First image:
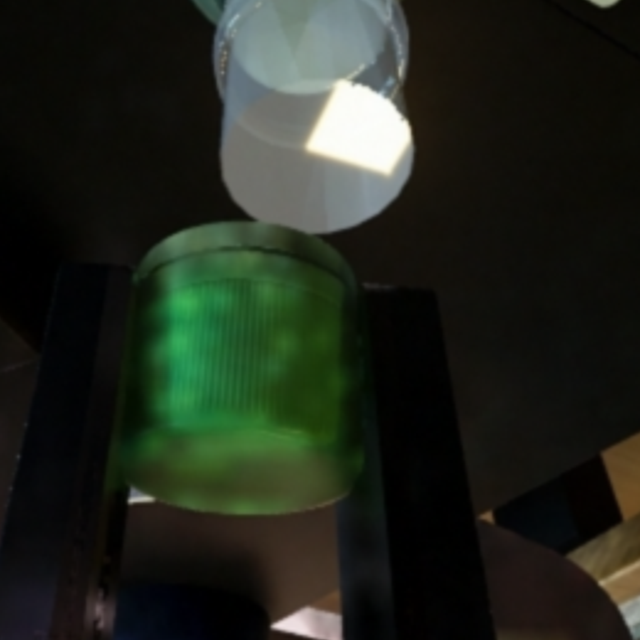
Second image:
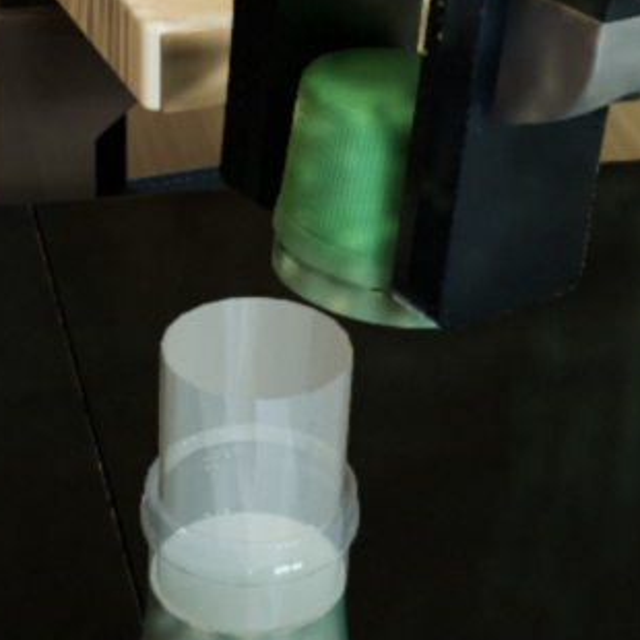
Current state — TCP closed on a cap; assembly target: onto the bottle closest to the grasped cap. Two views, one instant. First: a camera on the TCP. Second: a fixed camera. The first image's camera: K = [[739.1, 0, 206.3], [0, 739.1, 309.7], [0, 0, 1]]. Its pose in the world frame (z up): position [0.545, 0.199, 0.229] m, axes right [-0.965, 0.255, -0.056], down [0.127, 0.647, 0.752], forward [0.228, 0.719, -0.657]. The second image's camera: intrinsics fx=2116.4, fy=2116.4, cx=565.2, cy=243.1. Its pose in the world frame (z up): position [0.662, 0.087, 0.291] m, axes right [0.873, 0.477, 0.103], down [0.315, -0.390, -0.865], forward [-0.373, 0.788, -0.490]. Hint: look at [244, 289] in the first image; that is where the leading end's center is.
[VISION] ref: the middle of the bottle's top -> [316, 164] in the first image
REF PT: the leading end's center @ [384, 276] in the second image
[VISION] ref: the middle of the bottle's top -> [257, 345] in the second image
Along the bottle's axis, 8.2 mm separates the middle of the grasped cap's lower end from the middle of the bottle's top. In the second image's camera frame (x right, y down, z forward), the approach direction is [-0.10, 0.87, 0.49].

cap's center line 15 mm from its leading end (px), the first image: [239, 408]
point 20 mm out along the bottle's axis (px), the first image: [325, 300]
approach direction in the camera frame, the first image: [0.06, -0.75, 0.66]
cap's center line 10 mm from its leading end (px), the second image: [400, 193]
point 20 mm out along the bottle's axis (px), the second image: [263, 186]
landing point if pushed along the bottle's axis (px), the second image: [380, 338]
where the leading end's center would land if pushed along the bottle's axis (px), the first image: [246, 240]

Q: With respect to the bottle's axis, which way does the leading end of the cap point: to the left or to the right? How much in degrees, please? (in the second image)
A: left, 6°

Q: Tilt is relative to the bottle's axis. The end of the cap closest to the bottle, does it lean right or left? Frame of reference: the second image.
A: It leans left.

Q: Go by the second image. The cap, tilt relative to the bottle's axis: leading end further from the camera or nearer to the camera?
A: nearer

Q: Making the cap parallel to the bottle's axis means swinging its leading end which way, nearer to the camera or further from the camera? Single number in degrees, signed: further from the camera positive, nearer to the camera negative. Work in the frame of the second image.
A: 5

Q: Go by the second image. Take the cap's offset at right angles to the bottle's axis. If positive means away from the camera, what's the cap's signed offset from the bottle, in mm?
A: +3 mm
